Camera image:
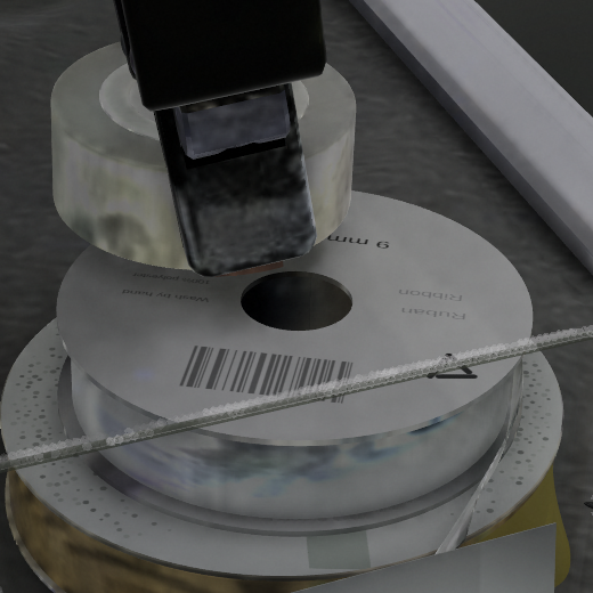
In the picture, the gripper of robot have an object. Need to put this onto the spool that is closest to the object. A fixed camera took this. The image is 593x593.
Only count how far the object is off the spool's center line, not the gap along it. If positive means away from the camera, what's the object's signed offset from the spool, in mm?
+20.1 mm
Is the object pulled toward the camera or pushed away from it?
pushed
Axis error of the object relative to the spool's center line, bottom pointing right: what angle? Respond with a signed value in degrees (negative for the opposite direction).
-1
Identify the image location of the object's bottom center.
(204, 195)
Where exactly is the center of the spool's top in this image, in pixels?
(296, 299)
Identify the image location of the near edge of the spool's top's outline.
(300, 441)
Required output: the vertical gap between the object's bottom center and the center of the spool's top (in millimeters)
9.1 mm
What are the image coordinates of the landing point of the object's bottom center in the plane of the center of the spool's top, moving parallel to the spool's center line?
(204, 239)
